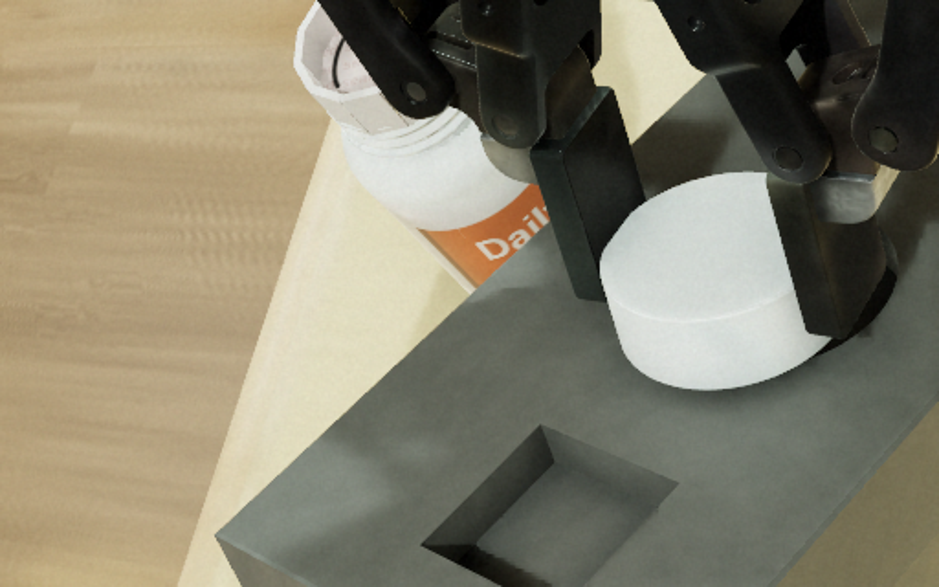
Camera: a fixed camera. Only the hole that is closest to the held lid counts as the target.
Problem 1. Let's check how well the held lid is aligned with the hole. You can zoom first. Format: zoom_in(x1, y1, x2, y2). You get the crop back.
zoom_in(399, 40, 939, 580)
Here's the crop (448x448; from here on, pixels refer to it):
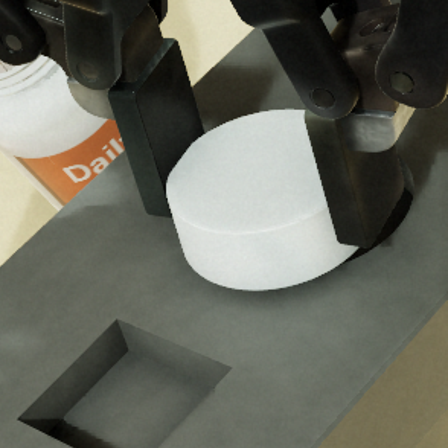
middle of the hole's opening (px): [309, 201]
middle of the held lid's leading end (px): [277, 225]
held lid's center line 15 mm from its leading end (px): [263, 174]
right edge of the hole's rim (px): [411, 173]
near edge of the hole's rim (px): [328, 268]
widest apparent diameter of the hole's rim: 210 px
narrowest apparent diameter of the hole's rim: 131 px
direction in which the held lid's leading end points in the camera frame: [0.28, 0.76, 0.58]
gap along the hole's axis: 1.6 mm
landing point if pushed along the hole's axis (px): [279, 230]

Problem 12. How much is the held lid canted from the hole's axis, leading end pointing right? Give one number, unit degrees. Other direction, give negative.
0

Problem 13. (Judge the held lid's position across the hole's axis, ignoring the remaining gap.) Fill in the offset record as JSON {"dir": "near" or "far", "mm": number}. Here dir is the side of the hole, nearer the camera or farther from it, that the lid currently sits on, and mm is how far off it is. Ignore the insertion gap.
{"dir": "near", "mm": 7.1}

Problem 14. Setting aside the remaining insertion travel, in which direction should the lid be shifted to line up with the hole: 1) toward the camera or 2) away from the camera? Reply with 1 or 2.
2

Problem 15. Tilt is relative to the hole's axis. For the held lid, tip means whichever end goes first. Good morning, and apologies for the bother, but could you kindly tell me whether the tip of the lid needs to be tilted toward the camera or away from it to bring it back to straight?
Away

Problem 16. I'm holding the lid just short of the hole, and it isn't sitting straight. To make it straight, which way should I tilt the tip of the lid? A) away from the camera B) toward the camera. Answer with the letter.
A

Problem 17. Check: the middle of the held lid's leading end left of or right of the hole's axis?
left

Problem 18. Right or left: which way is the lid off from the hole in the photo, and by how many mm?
Left, 8.4 mm
